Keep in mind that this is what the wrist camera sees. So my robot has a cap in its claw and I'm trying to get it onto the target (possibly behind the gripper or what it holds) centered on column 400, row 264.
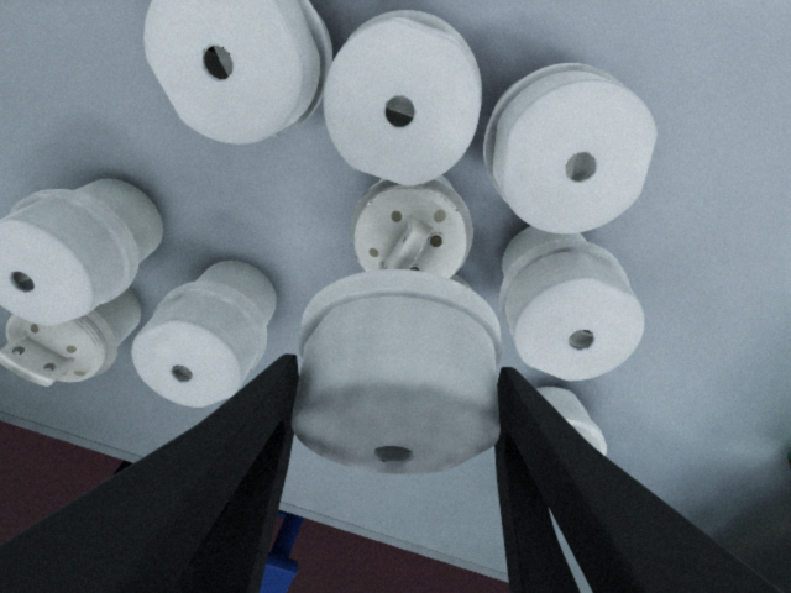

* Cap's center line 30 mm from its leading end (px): [393, 449]
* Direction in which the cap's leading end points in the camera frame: [0.05, -0.75, 0.66]
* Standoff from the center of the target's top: 45.3 mm
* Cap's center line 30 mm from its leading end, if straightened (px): [390, 423]
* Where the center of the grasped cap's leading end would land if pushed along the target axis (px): [408, 260]
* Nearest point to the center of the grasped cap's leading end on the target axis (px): [389, 342]
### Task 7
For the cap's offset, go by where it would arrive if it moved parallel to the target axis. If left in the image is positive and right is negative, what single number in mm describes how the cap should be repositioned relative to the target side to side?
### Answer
+2.4 mm
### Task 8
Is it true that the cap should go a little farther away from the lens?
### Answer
Yes
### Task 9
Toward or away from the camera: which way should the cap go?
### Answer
Away from the camera
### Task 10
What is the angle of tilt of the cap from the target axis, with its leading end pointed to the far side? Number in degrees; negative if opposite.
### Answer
-18
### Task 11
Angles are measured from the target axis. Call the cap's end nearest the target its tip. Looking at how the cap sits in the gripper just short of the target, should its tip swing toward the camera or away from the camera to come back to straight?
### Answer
Its tip should swing 18° away from the camera.
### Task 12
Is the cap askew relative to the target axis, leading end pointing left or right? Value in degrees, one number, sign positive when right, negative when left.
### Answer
-3
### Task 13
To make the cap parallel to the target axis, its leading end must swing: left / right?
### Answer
Right
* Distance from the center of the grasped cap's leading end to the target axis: 3.2 mm
